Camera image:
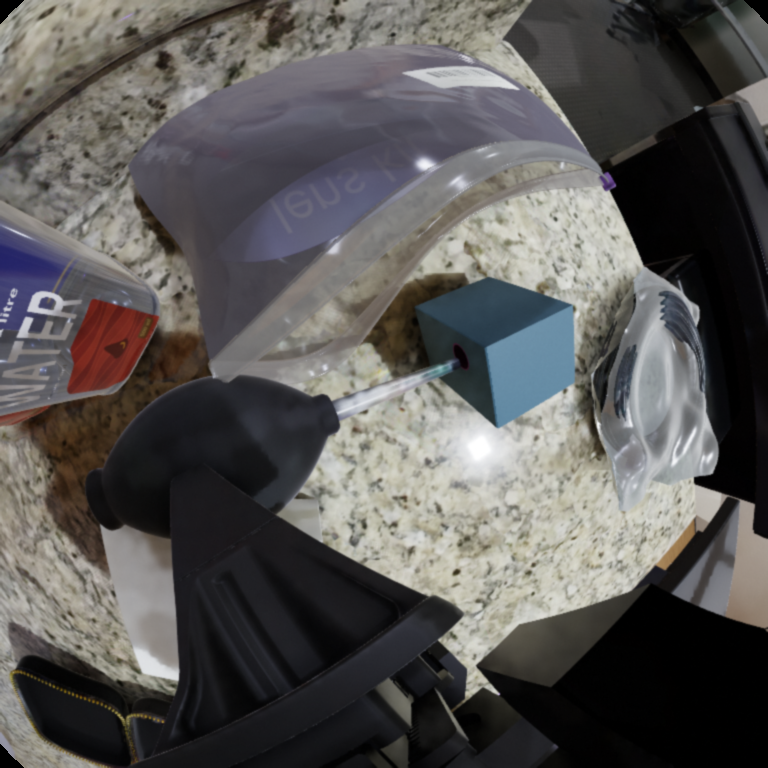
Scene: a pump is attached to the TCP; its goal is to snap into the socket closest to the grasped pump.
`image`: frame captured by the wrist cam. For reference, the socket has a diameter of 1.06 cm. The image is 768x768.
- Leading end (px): [459, 362]
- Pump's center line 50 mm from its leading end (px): [345, 407]
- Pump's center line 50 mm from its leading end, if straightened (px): [346, 416]
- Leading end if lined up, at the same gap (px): [458, 357]
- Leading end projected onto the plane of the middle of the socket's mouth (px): [461, 361]
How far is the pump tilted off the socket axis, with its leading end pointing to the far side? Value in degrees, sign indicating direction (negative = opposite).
10
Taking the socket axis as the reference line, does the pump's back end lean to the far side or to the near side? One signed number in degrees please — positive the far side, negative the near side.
-10
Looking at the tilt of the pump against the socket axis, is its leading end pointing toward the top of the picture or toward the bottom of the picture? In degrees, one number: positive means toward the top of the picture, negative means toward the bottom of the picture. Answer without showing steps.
-3
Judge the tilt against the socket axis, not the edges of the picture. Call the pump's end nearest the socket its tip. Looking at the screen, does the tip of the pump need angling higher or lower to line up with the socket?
Higher
